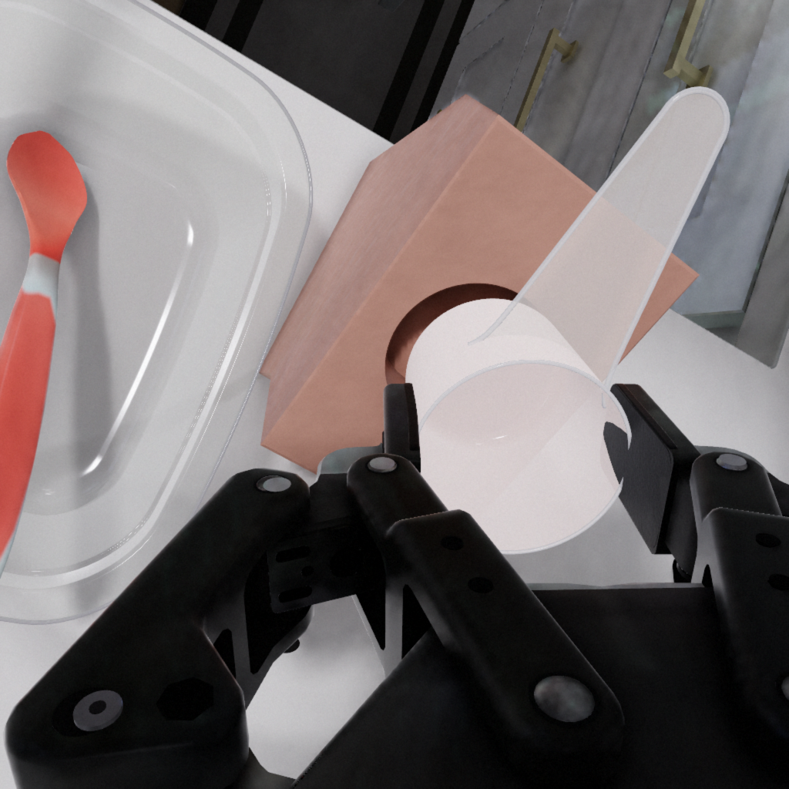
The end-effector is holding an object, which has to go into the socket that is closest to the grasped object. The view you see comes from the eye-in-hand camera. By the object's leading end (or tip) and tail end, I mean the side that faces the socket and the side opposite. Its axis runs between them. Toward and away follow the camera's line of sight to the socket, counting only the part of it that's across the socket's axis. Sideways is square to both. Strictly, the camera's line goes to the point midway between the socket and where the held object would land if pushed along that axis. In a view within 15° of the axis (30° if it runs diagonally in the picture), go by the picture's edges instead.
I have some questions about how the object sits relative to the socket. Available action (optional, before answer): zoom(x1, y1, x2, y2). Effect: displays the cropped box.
zoom(280, 220, 620, 560)
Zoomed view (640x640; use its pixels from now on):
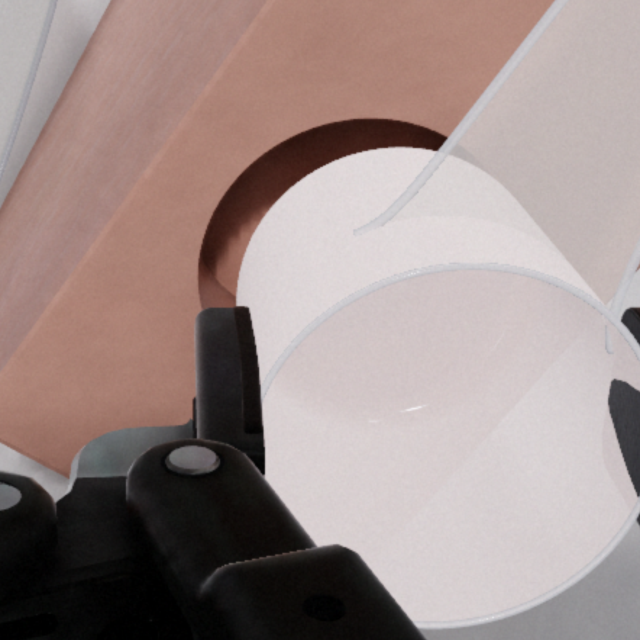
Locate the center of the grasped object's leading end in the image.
[387, 287]
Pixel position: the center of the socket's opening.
[357, 271]
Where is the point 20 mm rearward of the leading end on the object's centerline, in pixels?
[410, 348]
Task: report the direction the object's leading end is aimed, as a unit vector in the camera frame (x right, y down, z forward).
[-0.04, -0.43, 0.90]
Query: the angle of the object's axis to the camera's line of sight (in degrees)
25.6
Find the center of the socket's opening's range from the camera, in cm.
20.0 cm
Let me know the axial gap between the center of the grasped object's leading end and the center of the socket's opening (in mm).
2
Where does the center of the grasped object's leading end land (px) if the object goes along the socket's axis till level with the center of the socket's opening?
[384, 280]
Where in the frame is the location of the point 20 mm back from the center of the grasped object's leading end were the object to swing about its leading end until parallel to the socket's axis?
[415, 354]
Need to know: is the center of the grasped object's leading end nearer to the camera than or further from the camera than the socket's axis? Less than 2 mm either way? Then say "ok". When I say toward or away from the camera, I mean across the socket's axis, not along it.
further
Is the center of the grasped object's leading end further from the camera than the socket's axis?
yes
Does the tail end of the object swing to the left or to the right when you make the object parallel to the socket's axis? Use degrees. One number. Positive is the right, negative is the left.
1.0
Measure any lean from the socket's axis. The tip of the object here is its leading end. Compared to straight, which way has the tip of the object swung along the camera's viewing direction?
Away from the camera
